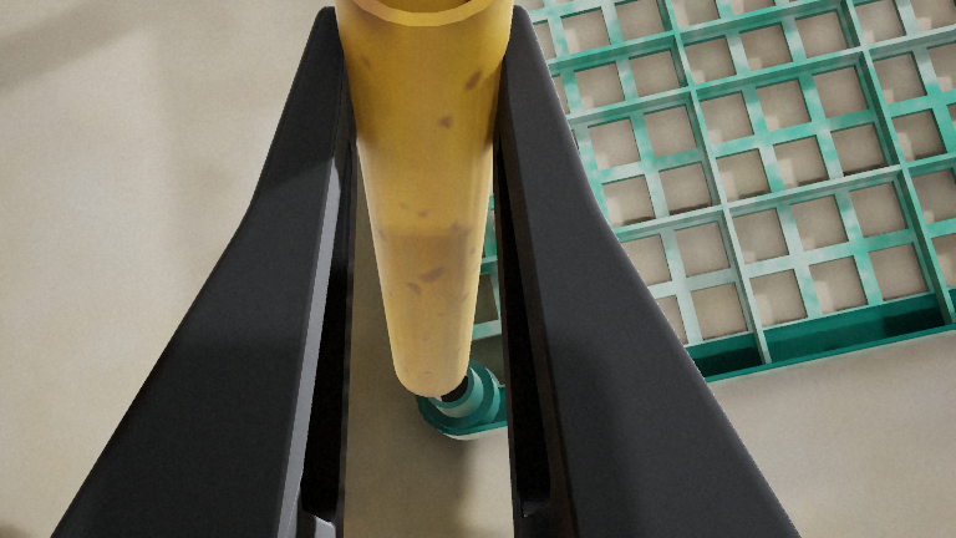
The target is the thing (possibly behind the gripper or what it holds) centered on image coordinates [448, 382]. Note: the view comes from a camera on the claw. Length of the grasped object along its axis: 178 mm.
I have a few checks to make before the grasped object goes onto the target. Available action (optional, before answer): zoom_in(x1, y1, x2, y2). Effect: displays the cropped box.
zoom_in(310, 260, 510, 460)
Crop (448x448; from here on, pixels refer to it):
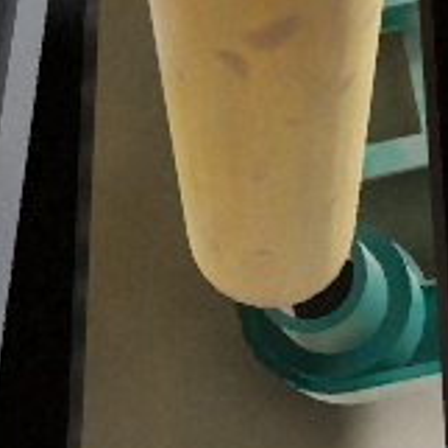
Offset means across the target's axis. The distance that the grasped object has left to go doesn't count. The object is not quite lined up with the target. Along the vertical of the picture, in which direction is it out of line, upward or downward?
Upward
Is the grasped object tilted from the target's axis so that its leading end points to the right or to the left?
Left
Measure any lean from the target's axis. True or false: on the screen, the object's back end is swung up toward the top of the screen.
True
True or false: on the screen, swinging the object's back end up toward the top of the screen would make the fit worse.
True
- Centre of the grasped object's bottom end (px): [270, 225]
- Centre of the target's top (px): [309, 274]
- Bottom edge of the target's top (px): [308, 334]
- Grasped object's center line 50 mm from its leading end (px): [268, 103]
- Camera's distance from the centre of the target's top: 31.0 cm
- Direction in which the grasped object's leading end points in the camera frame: [-0.04, 0.32, 0.95]
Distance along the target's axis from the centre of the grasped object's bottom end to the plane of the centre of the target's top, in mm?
Can't tell exactly when looking along the axis: roughly 32 to 64 mm. A look from the side would help.
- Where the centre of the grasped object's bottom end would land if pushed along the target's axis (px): [313, 269]
